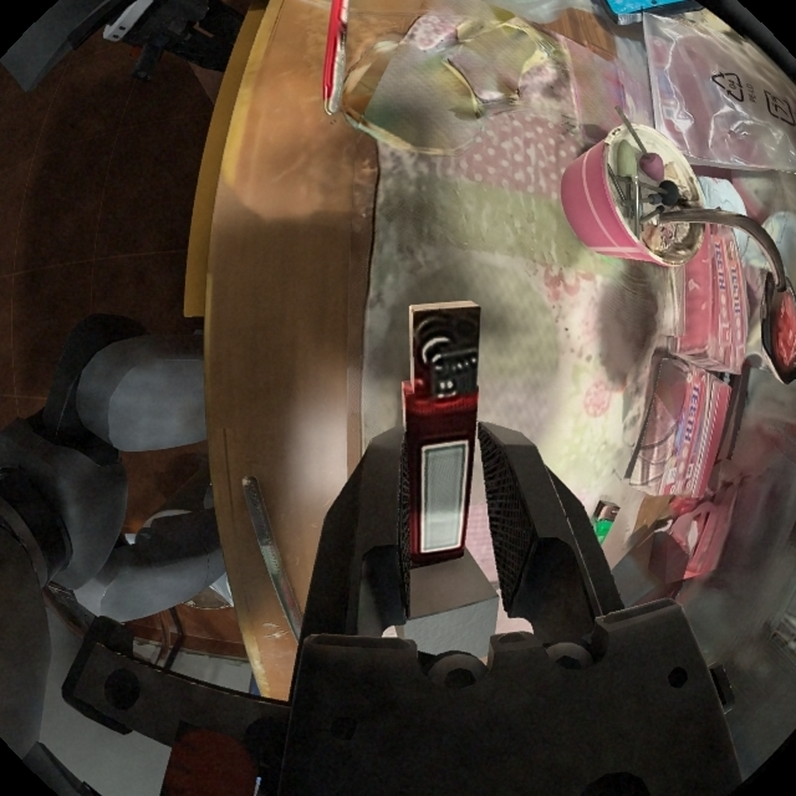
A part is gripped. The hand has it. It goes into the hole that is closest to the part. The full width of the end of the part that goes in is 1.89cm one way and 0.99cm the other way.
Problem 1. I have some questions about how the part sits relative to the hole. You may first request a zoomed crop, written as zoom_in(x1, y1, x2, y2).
zoom_in(300, 380, 530, 610)
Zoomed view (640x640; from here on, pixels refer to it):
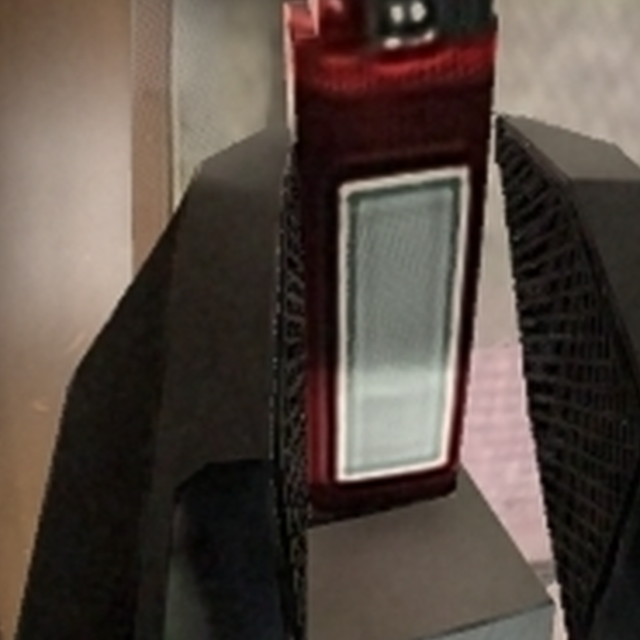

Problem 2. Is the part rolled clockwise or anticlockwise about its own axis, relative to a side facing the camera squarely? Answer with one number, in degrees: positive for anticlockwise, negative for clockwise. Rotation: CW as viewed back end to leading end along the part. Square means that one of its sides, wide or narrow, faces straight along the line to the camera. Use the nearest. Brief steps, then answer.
Across its leading end, its midline runs from (305, 493) to (449, 474)
Square to the camera, that would run from (305, 483) to (450, 484)
So it's rolled about 10° anticlockwise
Final answer: 10

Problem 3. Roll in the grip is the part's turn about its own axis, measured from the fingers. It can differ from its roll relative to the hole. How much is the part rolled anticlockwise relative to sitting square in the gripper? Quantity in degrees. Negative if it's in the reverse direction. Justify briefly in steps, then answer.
Across its leading end, its midline runs from (305, 493) to (449, 474)
Square in the fingers, that would run from (305, 486) to (450, 481)
So it's rolled about 7° anticlockwise
Final answer: 7

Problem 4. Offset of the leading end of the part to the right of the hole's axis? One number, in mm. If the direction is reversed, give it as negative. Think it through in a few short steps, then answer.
Leading end at (378, 484), hole at (356, 492)
Gap along the axis ≈ 1.4 mm
Pushed straight in, it lands at (378, 492)
Its miss has a component of 21.7 px to the right
Scale that way ≈ 7.67 px/mm
Offset = 21.7 / 7.67 = 2.8 mm
Final answer: 2.8

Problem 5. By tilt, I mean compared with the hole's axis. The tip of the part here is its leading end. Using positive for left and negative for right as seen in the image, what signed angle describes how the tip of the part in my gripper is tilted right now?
2°

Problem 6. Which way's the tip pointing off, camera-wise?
Away from the camera.

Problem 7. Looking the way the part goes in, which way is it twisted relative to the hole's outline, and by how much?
Clockwise, 8°

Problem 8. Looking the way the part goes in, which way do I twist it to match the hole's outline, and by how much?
Counterclockwise, 8°
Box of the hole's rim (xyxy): [275, 454, 440, 531]
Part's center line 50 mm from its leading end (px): (380, 160)
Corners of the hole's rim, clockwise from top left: (275, 484), (414, 454), (440, 498), (292, 531)
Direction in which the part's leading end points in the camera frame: [0.06, 0.90, 0.43]
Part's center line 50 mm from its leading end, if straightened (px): (360, 118)
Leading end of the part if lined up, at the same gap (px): (356, 484)
